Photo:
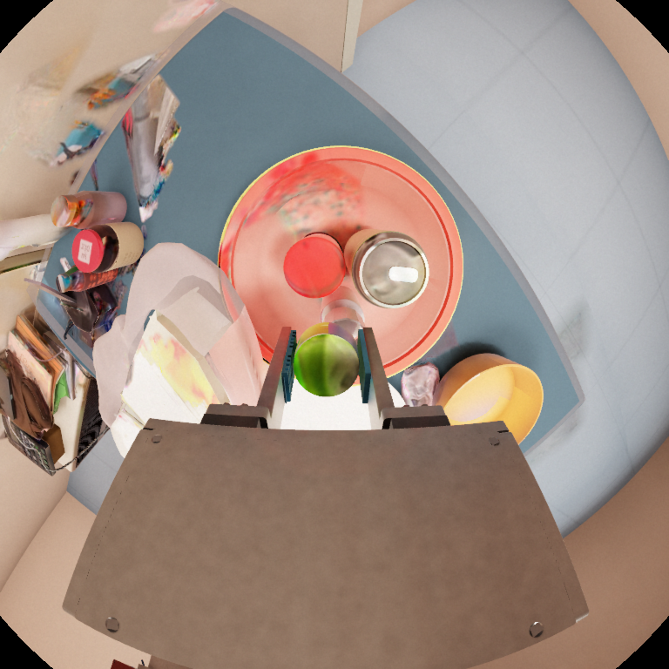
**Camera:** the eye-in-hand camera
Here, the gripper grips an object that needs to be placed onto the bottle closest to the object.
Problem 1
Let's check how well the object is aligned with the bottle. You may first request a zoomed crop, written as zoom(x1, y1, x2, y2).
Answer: zoom(250, 300, 390, 440)
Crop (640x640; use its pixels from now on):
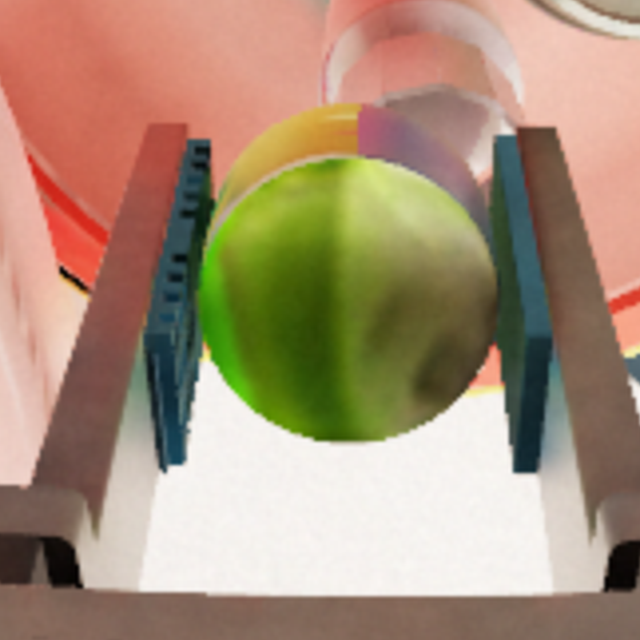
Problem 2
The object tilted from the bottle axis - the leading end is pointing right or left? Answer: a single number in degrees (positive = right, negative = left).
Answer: -1
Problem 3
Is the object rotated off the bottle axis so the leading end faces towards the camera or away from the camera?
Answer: Away
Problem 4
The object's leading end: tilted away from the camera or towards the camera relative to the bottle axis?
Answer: Away
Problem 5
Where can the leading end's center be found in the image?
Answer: (350,241)
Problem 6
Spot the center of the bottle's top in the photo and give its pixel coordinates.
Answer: (432,186)
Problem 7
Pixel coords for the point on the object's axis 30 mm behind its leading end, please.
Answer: (349,297)
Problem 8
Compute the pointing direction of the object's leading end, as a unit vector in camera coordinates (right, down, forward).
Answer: [-0.02, -0.17, 0.99]
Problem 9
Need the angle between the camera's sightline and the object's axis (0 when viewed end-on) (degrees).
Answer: 13 deg
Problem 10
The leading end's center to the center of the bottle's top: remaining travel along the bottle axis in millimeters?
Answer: 22 mm
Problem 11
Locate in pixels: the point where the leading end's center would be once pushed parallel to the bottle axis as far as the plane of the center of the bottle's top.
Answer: (352,186)
